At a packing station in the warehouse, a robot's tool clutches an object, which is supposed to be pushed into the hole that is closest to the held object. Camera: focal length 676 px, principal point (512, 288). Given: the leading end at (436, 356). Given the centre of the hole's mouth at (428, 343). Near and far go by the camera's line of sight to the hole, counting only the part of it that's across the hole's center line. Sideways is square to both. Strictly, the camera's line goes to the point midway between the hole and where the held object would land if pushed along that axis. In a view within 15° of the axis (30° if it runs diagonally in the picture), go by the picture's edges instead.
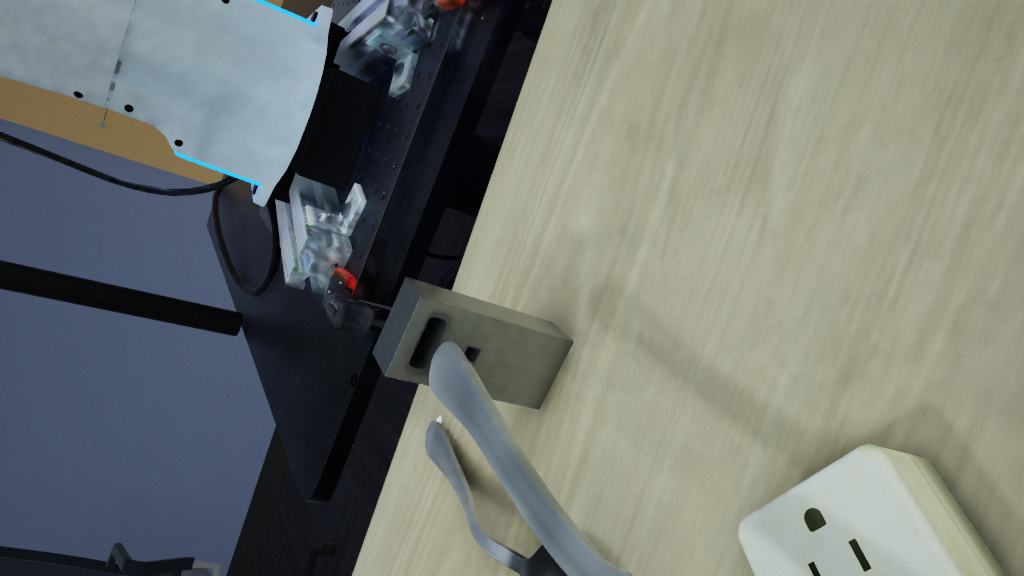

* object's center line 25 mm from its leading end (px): (459, 388)
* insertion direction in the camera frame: [-0.41, -0.39, 0.83]
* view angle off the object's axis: 34°
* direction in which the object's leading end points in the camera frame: [-0.41, -0.38, 0.83]
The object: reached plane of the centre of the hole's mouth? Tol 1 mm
no
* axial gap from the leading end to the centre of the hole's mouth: 18 mm
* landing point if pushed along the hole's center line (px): (422, 335)
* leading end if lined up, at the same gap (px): (442, 365)
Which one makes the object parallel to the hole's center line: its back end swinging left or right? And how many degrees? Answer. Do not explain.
0°
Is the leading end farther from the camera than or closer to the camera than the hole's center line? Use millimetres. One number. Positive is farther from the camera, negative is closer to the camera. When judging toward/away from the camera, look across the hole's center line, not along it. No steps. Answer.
-5
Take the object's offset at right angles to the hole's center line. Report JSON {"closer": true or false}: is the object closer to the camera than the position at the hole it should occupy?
{"closer": true}
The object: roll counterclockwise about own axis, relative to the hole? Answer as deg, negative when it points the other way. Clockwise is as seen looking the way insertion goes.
2
